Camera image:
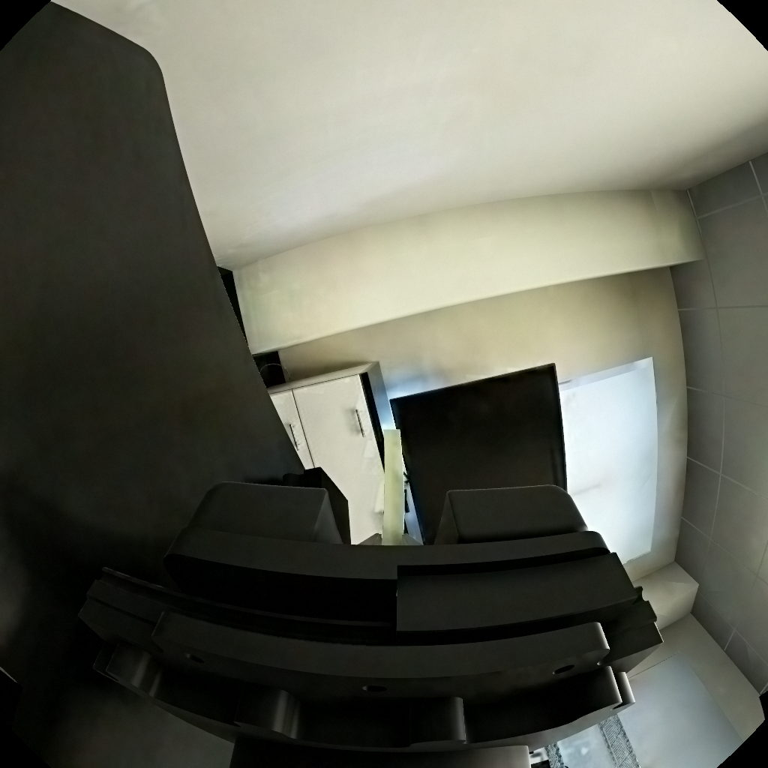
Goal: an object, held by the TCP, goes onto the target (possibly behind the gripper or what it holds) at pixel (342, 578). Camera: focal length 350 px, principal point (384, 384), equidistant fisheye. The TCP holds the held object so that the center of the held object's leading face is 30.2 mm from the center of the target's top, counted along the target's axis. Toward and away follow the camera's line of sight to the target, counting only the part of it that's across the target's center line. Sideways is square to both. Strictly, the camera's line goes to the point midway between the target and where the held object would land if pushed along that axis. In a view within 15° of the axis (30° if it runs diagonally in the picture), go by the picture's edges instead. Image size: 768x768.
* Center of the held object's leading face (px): (383, 523)
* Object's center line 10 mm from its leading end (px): (400, 523)
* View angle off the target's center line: 72°
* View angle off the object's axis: 88°
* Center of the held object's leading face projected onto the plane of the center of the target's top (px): (333, 532)
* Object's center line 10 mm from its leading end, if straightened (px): (400, 520)
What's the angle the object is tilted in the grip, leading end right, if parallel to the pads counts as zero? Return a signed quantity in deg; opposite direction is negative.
-90
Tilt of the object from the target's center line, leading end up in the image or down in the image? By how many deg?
Up, 11°
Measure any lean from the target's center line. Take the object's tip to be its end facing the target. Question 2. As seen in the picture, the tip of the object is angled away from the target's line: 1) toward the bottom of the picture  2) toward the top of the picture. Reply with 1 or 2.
2
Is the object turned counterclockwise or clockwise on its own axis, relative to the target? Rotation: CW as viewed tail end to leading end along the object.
Clockwise
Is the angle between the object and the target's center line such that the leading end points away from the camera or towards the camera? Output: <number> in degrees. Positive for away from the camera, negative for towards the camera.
-9
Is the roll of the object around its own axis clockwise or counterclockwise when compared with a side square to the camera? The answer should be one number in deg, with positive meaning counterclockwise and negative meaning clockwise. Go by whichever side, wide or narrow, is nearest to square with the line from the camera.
-22
